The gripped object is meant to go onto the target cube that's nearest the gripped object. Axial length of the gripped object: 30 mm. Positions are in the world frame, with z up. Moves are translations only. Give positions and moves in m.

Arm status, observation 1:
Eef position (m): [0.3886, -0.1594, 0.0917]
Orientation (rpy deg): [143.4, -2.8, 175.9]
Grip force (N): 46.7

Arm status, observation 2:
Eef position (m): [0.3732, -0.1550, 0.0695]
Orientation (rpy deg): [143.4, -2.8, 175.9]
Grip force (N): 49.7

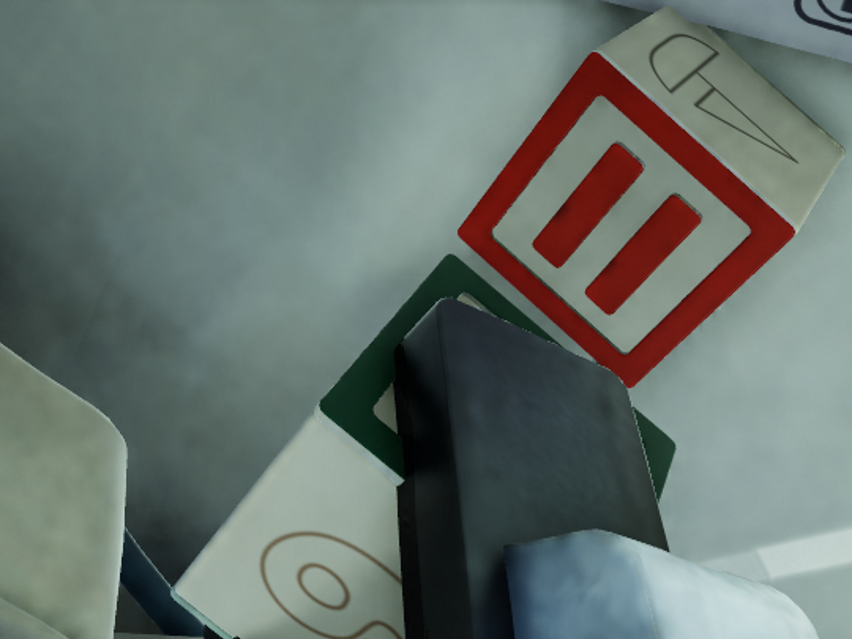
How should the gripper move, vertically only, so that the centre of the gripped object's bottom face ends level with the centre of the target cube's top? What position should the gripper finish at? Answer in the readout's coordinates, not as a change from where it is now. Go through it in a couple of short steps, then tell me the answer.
Now at [0.3732, -0.1550, 0.0695]
Move by [0.0000, 0.0000, -0.0259]
x: 0.3732 + 0.0000 = 0.3732
y: -0.1550 + 0.0000 = -0.1550
z: 0.0695 - 0.0259 = 0.0436
So: [0.3732, -0.1550, 0.0436]

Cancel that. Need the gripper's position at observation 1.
[0.3886, -0.1594, 0.0917]

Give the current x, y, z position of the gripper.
[0.3732, -0.1550, 0.0695]
